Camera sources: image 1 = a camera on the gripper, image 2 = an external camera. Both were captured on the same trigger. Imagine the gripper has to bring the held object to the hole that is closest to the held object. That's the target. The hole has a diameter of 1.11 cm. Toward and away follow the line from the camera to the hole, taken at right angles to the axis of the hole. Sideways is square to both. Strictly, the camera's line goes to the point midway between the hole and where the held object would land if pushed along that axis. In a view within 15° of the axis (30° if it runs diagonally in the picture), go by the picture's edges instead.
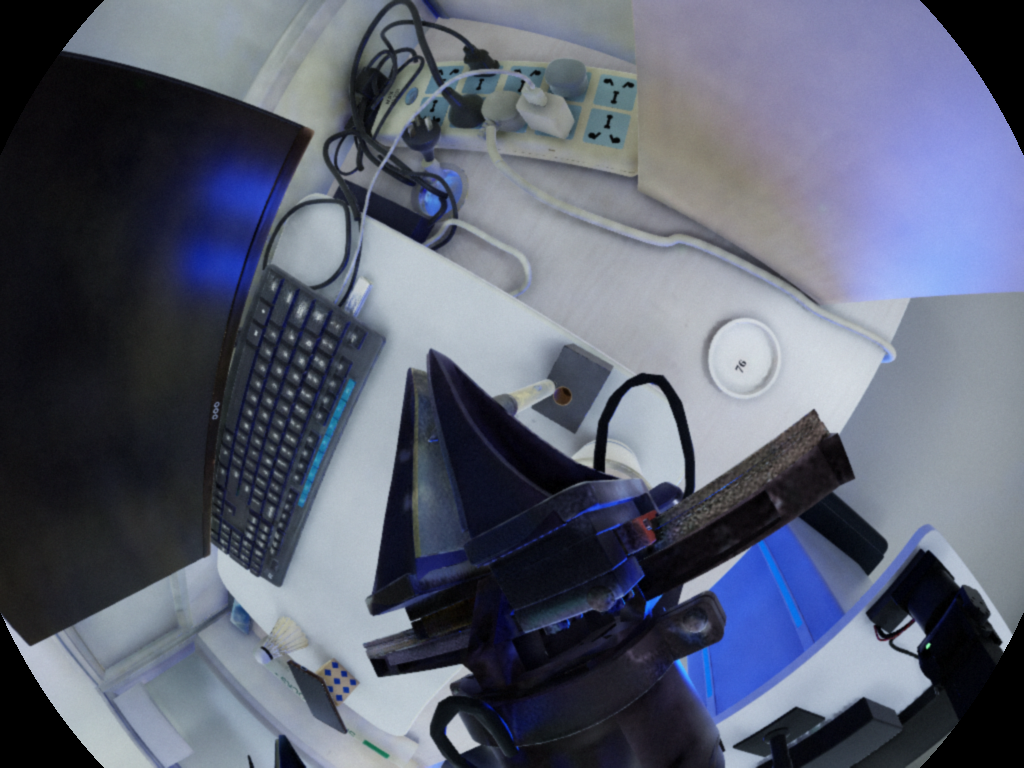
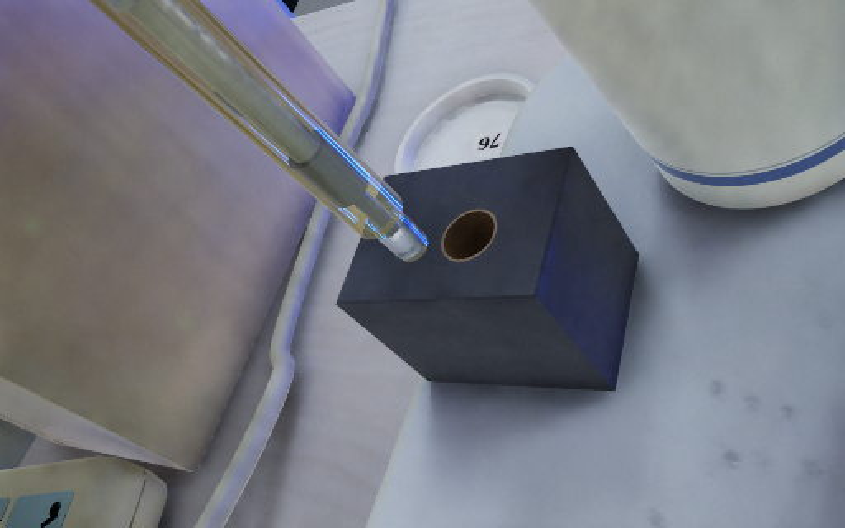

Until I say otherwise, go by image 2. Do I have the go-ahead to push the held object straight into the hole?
No. Tilt the held object's tail end 2 deg right, pivoting on its leading end. Shift the held object 9 mm right and 2 mm to the far side. Then slide it straight in.
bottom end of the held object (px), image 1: (552, 385)
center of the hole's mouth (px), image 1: (562, 396)
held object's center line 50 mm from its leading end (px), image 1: (526, 396)
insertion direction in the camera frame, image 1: [0.30, -0.14, 0.94]
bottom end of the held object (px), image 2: (414, 247)
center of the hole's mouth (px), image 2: (468, 234)
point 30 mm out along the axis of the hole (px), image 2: (380, 133)
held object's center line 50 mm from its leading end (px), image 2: (214, 64)
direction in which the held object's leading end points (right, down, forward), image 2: [0.54, 0.49, 0.69]
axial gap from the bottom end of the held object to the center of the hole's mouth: 8 mm
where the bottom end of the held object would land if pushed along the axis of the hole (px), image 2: (437, 272)
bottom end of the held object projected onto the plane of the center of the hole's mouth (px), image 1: (554, 383)
